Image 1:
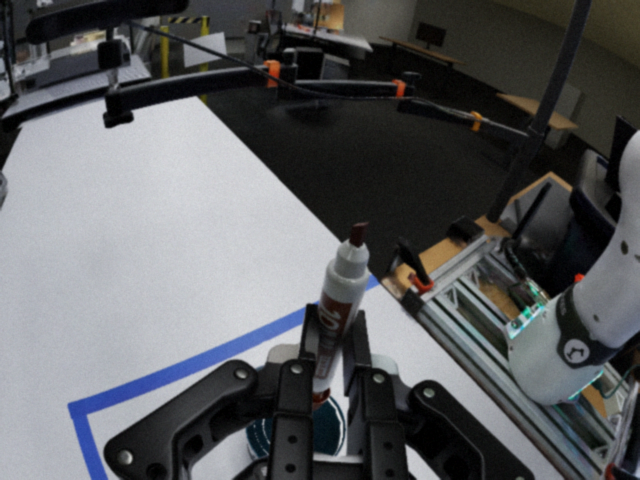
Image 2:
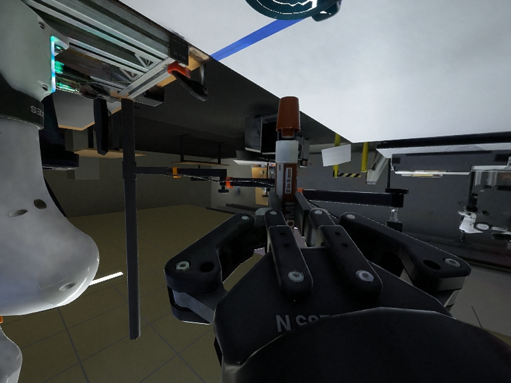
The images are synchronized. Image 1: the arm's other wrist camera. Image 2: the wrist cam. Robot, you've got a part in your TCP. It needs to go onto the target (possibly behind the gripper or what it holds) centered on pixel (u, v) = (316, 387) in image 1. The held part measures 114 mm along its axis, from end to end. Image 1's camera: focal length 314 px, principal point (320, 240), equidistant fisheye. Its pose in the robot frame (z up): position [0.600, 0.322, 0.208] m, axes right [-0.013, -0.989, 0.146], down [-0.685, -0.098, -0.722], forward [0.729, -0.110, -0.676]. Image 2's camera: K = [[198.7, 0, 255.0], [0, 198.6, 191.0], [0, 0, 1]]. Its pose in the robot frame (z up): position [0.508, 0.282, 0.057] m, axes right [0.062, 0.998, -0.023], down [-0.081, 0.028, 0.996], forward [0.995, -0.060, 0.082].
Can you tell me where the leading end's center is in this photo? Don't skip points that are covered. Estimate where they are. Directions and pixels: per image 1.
(317, 379)
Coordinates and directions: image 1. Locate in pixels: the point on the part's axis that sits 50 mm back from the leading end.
(331, 332)
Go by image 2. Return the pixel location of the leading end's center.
(287, 141)
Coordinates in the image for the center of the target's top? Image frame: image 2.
(287, 137)
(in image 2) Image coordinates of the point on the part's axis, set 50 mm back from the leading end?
(284, 201)
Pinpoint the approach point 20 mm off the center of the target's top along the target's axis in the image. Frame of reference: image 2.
(286, 162)
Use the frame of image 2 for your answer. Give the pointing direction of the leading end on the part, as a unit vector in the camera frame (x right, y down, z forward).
[0.01, -0.98, -0.18]
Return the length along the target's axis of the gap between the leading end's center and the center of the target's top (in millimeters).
2 mm
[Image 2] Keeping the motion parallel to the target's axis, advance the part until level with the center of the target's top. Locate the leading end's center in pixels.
(287, 138)
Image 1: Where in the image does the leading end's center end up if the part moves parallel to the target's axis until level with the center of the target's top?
(316, 380)
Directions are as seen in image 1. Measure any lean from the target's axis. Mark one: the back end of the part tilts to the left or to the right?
left
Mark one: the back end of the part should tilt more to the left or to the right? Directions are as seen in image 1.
right
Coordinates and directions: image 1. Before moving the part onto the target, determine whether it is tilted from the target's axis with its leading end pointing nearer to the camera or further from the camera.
Nearer
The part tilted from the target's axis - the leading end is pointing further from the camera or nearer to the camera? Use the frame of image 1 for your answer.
Nearer
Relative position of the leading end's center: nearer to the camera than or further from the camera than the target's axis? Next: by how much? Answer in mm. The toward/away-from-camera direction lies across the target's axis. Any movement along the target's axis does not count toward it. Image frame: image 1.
Further, 4 mm
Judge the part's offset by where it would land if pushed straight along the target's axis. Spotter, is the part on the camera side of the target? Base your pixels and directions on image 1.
No
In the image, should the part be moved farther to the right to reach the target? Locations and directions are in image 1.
Yes
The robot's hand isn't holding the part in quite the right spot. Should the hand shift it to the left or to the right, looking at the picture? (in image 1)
It should shift it to the right.
